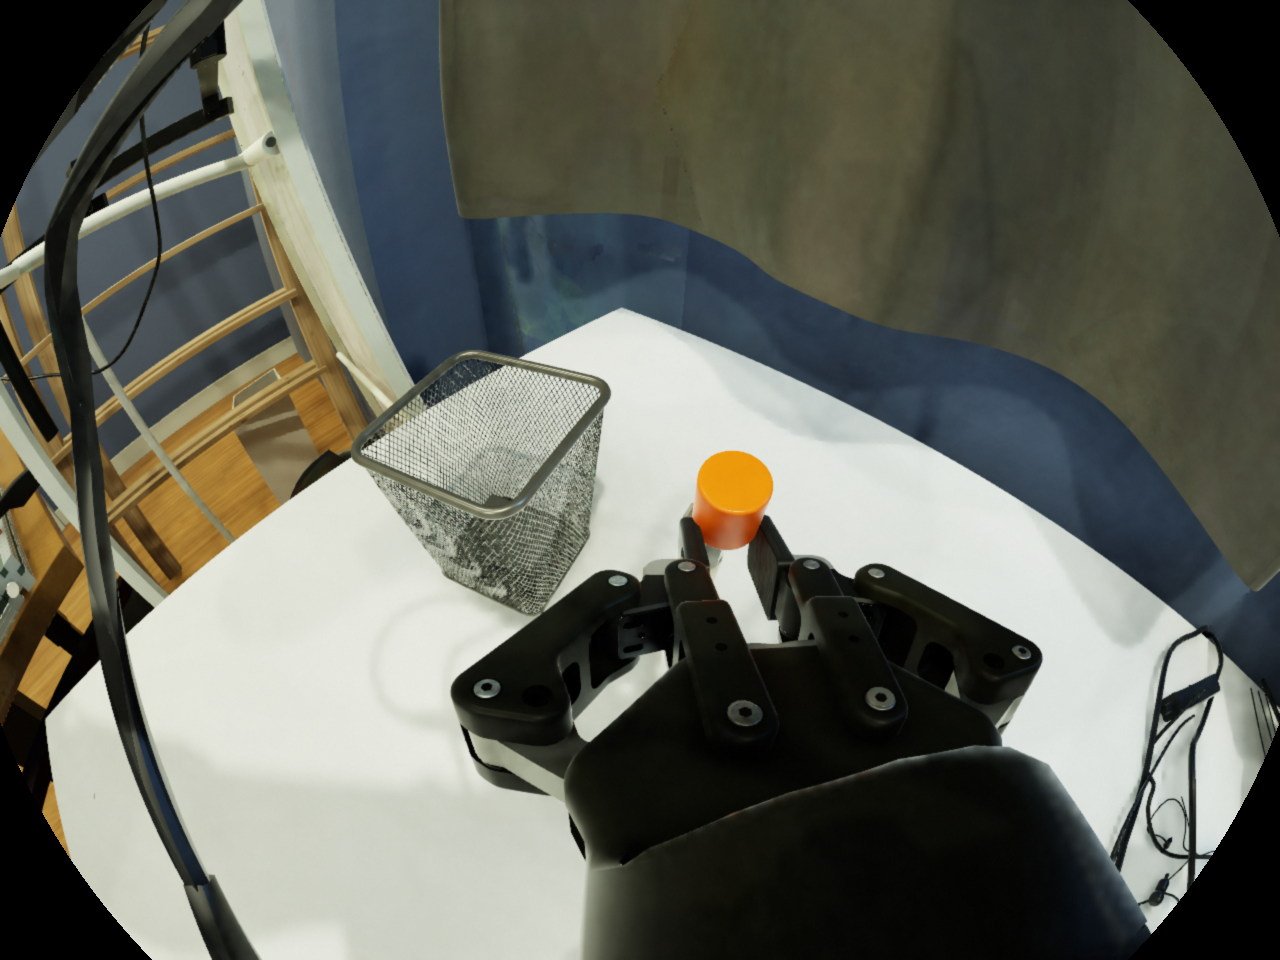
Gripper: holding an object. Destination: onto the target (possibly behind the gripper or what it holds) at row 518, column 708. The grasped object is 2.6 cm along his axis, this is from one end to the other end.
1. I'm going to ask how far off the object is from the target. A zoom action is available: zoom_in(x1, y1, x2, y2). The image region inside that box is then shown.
zoom_in(640, 440, 840, 640)
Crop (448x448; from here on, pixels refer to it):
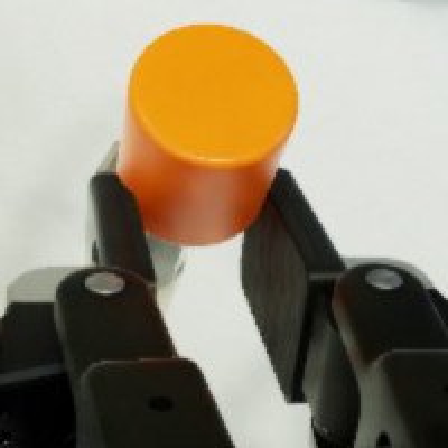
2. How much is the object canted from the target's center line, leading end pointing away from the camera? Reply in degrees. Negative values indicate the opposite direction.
11
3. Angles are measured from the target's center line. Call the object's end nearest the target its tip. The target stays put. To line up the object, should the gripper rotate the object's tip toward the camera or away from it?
Rotate the tip 11° toward the camera.
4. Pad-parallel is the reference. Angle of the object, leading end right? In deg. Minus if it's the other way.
1
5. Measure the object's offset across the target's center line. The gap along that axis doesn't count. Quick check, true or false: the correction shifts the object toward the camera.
False
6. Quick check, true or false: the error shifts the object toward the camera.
True
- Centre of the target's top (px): (153, 175)
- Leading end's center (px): (191, 180)
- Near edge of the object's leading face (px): (175, 247)
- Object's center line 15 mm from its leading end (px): (204, 132)
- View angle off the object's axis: 30 deg
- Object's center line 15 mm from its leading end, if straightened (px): (207, 118)
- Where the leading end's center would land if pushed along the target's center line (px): (182, 212)
